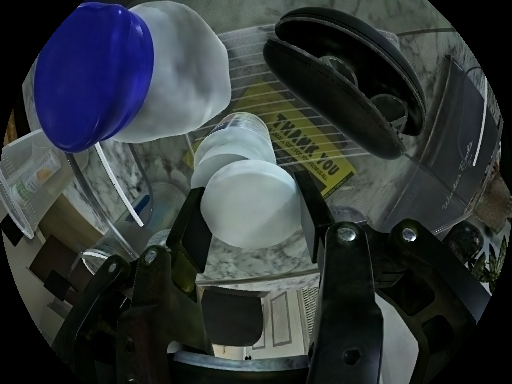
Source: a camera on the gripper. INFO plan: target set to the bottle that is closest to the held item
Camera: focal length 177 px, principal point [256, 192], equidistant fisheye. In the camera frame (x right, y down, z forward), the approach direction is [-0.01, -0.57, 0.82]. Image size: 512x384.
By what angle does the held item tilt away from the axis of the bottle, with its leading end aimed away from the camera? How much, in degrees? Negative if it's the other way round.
0

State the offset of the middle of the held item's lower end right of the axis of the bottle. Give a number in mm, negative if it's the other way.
11.6

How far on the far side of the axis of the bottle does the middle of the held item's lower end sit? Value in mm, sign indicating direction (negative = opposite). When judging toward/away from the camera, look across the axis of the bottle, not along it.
2.1

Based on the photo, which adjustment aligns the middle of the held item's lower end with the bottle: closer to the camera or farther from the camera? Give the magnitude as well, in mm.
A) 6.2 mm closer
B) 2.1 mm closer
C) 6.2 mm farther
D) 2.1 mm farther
B

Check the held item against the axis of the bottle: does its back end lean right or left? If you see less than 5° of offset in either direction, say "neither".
neither

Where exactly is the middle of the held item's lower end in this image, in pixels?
[252, 202]

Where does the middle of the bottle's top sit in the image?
[229, 191]

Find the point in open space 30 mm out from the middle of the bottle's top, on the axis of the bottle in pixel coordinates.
[220, 238]

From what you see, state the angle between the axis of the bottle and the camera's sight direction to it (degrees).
36

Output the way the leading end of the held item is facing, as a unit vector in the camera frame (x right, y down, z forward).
[0.01, -0.58, 0.82]

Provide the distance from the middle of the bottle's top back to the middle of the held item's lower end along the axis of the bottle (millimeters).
4.5

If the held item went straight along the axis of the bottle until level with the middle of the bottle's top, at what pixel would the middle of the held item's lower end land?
[252, 197]

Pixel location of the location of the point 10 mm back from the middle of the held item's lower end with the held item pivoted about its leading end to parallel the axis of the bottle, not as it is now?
[251, 216]

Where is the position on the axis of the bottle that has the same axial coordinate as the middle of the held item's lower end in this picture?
[228, 197]
